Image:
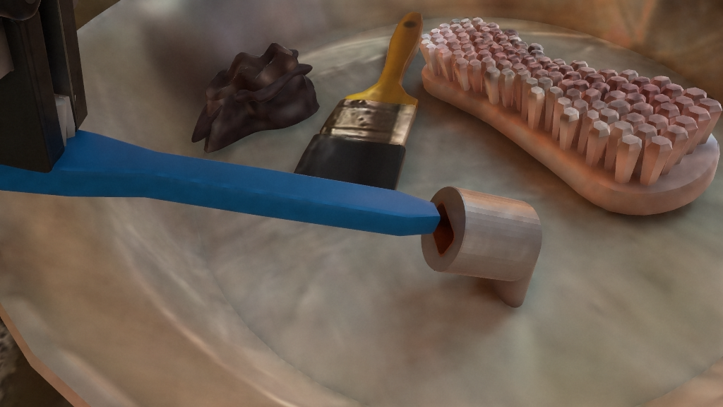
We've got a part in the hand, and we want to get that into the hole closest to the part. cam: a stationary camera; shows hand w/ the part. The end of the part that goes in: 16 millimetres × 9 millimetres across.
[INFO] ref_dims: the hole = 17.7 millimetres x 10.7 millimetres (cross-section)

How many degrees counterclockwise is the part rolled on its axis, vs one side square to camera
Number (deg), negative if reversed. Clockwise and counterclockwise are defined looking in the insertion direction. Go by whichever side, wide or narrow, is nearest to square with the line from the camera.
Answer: -34

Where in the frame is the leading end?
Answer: (433, 218)

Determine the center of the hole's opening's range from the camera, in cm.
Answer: 14.4 cm

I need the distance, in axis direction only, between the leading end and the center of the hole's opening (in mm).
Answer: 4.6 mm

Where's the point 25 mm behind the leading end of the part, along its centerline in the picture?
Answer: (364, 207)

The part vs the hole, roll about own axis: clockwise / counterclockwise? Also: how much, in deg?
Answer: Counterclockwise, 9°

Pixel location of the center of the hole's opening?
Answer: (441, 228)

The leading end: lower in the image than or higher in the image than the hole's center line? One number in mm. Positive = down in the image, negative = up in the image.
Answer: -2.9

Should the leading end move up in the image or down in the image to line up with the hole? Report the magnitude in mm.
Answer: Down, 2.9 mm

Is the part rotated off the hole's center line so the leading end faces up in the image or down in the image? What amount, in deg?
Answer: Up, 1°

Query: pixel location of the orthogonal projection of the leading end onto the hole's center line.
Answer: (429, 226)

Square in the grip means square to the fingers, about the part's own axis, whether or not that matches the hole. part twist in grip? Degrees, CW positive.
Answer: -10°

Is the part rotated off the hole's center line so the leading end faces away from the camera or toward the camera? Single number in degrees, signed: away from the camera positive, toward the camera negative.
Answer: -1

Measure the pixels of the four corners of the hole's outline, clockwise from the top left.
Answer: (442, 199), (455, 237), (440, 257), (428, 219)

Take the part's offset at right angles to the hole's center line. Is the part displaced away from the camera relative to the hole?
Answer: No

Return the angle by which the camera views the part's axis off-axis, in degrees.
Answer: 62°

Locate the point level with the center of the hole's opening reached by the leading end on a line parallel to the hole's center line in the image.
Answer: (445, 220)
